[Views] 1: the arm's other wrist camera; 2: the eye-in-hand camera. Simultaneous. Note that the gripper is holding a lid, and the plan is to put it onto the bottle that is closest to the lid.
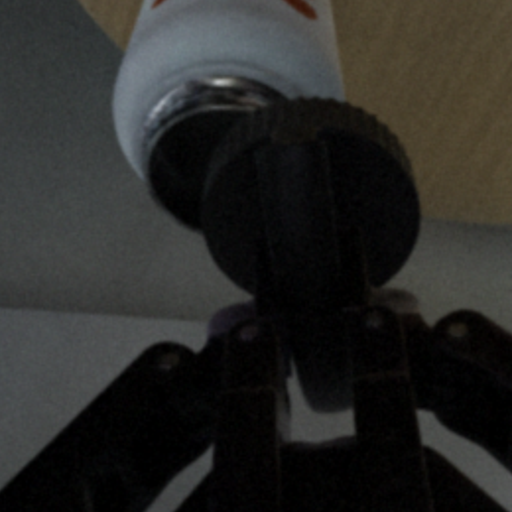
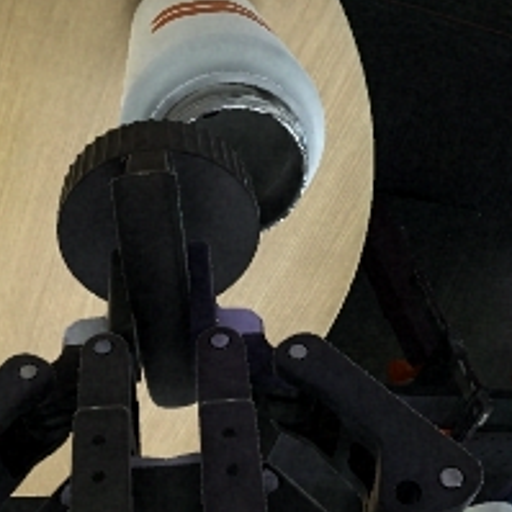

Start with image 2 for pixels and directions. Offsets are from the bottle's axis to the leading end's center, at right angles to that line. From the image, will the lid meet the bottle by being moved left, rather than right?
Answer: No

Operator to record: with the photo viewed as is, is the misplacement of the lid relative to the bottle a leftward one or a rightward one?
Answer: Leftward

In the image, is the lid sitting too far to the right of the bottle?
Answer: No

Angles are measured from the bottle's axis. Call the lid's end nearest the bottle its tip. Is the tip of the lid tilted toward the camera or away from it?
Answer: toward

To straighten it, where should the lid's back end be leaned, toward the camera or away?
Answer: It should be leaned toward the camera.

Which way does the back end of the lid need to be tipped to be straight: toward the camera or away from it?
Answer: The back end needs to be tipped toward the camera.
